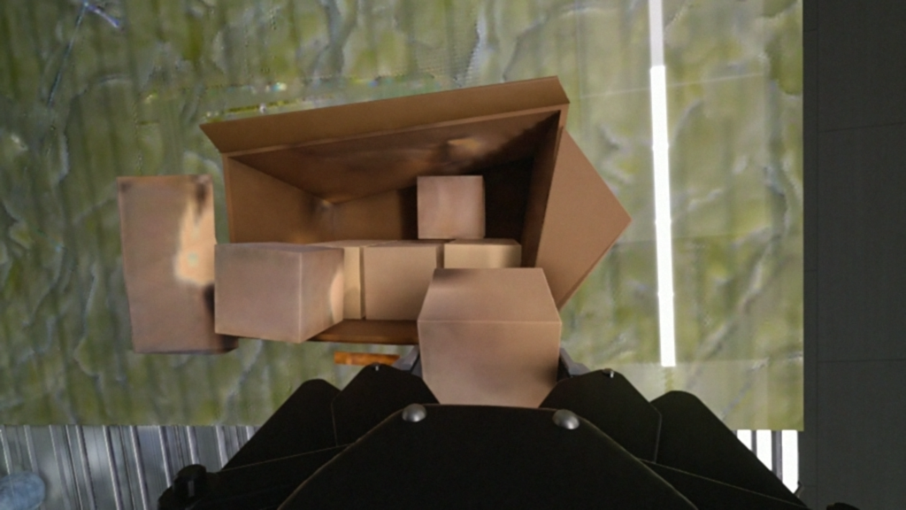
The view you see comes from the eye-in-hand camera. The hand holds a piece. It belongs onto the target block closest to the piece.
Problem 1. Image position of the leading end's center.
(487, 311)
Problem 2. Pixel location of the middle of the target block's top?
(481, 282)
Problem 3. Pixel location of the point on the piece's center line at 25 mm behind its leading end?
(487, 336)
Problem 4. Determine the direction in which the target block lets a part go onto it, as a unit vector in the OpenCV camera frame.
[0.12, -0.09, 0.99]
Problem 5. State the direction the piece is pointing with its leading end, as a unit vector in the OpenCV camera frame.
[0.09, -0.38, 0.92]
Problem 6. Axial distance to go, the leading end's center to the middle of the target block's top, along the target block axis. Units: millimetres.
Hard to tell when looking along the axis: probably 38 to 64 mm. A side view would settle it.
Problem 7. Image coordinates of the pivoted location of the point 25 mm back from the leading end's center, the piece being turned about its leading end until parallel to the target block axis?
(486, 323)
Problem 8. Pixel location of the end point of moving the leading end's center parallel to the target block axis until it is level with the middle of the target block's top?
(489, 295)
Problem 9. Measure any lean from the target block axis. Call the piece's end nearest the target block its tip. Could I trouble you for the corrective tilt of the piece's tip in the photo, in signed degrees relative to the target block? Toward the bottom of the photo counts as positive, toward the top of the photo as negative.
+17°
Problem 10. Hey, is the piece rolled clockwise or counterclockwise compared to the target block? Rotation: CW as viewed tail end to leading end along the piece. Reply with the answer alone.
Counterclockwise
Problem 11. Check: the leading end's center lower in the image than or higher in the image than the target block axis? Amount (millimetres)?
9.3 mm lower
